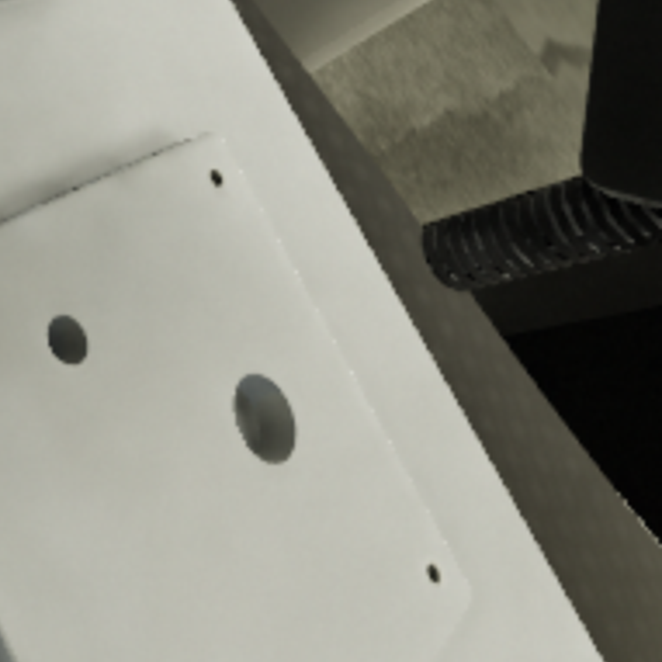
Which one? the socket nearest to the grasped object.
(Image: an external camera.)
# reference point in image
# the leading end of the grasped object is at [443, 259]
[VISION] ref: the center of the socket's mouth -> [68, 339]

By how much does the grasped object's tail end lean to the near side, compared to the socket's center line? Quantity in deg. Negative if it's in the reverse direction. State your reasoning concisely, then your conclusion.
If it were straight, the grasped object would be seen about 67° from end-on
It's seen about 67° from end-on
Its tail end leans 67 - 67 = 0°
Final answer: 0

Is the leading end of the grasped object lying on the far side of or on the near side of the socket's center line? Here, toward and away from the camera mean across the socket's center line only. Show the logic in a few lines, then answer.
Leading end at [443, 259], socket at [68, 339]
Gap along the axis ≈ 54.9 mm
Pushed straight in, it lands at [84, 358]
Its miss has a component of 9.0 px to the far side
Scale that way ≈ 4.14 px/mm
Offset = 9.0 / 4.14 = 2.2 mm
Final answer: Far side

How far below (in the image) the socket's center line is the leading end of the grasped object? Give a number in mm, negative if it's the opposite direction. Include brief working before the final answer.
Leading end at [443, 259], socket at [68, 339]
Gap along the axis ≈ 54.9 mm
Pushed straight in, it lands at [84, 358]
Its miss has a component of 22.0 px toward the bottom of the picture
Scale that way ≈ 5.87 px/mm
Offset = 22.0 / 5.87 = 3.7 mm
Final answer: 3.7

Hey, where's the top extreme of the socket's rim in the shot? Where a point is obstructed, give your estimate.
[59, 315]

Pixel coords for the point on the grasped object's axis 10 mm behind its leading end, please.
[552, 228]

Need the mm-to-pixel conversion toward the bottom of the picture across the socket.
5.9

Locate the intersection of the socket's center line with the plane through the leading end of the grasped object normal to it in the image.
[420, 231]
